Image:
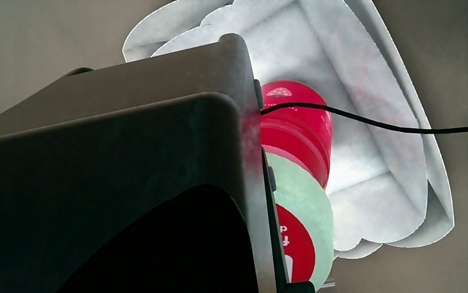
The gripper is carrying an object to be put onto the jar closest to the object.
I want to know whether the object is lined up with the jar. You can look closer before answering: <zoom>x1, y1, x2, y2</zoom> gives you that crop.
<zoom>150, 63, 380, 293</zoom>
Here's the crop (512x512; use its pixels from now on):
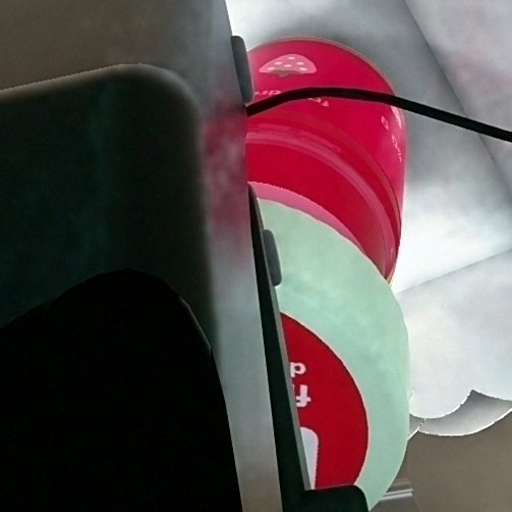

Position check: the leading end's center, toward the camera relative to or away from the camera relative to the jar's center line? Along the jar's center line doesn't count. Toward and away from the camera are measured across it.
Toward

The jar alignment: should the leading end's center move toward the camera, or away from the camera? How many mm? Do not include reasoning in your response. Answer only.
Away, 2.6 mm

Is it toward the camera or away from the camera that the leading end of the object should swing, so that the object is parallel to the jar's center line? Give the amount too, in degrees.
0 degrees

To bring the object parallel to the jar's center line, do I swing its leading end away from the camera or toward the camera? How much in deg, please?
0 degrees

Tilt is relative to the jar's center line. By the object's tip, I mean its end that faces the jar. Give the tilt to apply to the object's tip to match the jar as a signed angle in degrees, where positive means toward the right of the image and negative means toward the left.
+2°

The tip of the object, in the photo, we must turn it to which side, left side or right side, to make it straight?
right

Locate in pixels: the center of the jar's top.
(246, 300)

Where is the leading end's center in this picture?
(233, 345)

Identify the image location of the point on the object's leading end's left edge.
(72, 290)

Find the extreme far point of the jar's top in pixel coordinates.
(212, 397)

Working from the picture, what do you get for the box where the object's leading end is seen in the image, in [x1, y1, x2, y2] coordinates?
[70, 191, 410, 477]

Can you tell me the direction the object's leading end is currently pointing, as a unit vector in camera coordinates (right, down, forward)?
[0.22, -0.43, 0.87]

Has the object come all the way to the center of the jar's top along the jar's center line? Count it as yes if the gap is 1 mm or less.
No

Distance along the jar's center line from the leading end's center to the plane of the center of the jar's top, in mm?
17.4 mm

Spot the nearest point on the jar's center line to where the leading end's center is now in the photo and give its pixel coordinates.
(226, 357)

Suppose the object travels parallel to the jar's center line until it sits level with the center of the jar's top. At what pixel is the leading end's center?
(252, 289)
